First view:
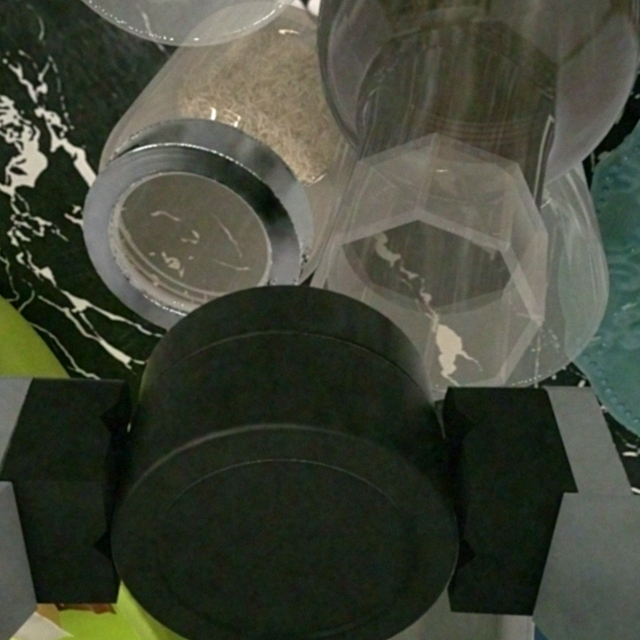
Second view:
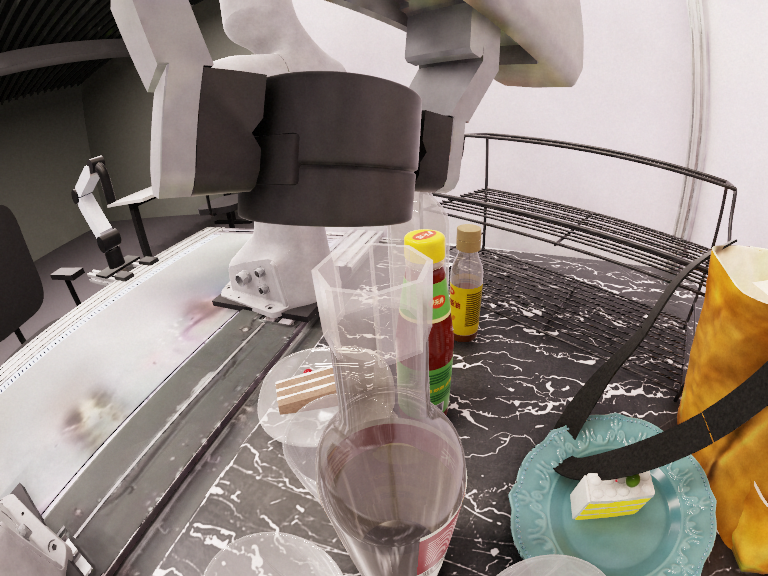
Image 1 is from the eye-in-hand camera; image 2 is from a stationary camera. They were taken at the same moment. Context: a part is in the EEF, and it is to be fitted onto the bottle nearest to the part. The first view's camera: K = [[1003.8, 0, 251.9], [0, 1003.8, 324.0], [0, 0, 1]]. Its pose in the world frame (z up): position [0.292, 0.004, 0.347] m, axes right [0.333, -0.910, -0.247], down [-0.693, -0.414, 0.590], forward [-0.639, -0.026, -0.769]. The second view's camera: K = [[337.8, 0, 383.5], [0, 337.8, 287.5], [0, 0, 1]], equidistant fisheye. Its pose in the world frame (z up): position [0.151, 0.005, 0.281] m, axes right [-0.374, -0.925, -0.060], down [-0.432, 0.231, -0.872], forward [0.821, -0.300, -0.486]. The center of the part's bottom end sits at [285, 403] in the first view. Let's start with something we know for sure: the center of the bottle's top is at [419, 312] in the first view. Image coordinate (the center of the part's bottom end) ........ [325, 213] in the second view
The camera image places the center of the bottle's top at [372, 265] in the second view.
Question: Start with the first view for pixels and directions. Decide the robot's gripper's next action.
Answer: Swing the part's tail end 12° left and 4° away from the camera, pivoting on its leading end. Shift the part 0.0124 m right and 0.0052 m towards the camera. Then push it straight on.
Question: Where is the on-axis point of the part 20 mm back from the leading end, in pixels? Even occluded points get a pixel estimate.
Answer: [283, 533]
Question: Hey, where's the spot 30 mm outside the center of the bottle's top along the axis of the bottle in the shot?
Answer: [384, 487]
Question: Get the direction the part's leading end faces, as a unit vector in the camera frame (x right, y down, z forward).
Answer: [0.04, -0.57, 0.82]
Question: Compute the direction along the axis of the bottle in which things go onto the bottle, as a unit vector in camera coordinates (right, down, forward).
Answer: [0.25, -0.59, 0.77]
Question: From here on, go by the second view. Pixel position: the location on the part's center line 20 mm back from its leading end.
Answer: [330, 110]
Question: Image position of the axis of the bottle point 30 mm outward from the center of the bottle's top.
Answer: [361, 137]
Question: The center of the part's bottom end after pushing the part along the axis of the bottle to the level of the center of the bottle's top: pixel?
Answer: [335, 289]
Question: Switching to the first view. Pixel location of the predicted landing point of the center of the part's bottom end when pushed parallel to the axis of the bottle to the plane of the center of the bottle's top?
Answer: [314, 318]
